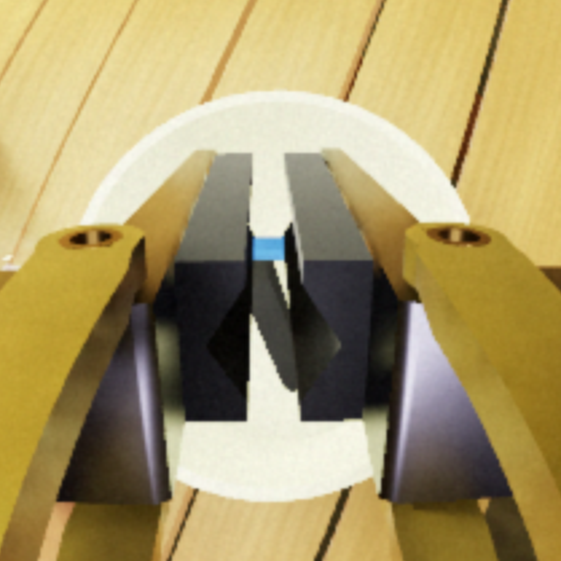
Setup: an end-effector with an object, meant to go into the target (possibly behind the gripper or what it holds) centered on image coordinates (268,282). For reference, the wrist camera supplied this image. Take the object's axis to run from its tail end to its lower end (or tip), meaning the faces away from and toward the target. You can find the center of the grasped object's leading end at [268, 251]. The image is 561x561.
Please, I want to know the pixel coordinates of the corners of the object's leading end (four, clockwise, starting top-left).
[249, 241], [287, 242], [287, 260], [249, 259]
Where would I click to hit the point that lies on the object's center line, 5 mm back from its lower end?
[268, 244]
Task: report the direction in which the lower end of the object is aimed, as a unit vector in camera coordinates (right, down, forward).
[0.01, 0.18, 0.98]
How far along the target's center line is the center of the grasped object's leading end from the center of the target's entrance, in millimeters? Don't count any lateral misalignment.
Unclear when looking along the axis: roughly 2 to 17 mm. A side view would settle it.
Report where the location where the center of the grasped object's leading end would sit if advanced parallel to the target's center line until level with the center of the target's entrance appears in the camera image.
[271, 258]
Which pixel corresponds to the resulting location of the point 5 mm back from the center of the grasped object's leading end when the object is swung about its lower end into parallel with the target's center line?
[266, 244]
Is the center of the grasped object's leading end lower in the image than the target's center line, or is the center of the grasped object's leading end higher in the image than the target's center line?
higher
